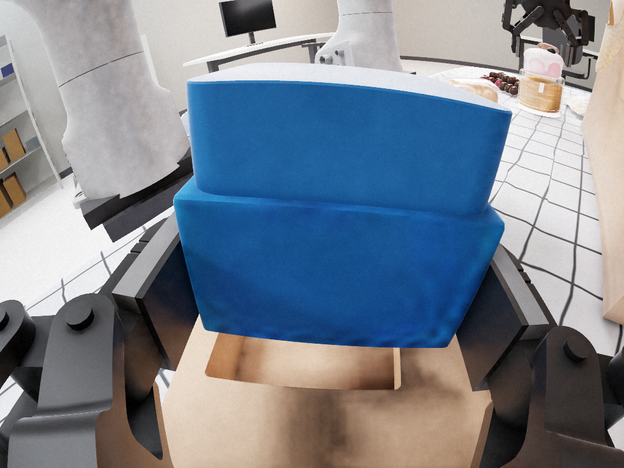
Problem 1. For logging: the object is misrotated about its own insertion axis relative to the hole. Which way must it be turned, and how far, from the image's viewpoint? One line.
clockwise 3 degrees
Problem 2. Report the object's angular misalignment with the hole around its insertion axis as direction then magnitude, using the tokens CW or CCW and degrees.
CCW 3
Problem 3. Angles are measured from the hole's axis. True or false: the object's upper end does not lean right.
false
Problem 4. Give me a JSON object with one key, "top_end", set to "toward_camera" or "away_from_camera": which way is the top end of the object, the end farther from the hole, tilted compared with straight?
{"top_end": "away_from_camera"}
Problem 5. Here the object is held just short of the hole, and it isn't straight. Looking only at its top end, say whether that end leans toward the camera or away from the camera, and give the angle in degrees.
Away from the camera, 3°
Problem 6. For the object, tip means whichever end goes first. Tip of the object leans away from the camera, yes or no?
No
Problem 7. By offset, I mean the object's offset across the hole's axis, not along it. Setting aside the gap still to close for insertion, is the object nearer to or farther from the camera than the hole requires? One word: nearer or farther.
nearer
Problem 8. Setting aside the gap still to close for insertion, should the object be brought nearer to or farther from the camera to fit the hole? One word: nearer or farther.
farther
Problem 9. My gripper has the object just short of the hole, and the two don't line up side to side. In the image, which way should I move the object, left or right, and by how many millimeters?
Left, 9.9 mm
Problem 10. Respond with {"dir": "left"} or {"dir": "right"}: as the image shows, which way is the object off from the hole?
{"dir": "right"}
